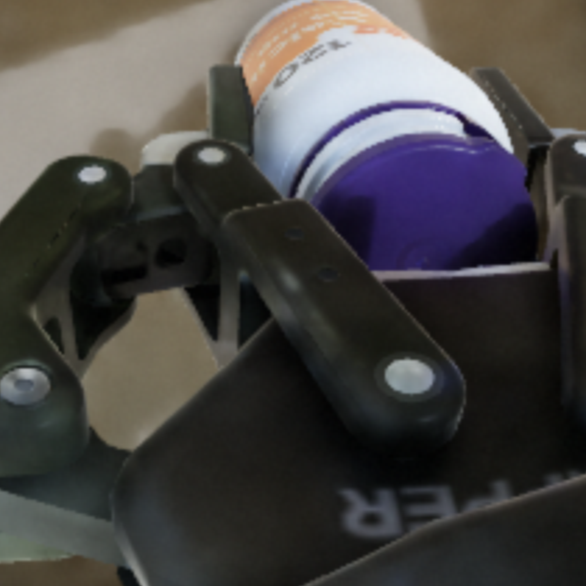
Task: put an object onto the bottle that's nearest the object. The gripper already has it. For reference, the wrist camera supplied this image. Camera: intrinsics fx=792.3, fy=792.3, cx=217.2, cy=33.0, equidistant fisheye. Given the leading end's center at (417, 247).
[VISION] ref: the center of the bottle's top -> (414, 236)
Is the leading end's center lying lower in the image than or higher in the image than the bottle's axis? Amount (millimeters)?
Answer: 0.5 mm lower
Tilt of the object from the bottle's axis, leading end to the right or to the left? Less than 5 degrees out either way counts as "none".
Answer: none
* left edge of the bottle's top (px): (303, 241)
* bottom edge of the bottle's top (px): (404, 331)
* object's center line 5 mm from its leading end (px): (426, 261)
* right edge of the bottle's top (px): (516, 230)
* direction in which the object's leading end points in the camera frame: [-0.04, -0.17, 0.98]
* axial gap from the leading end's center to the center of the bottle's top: 2.7 mm
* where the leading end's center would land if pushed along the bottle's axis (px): (413, 240)
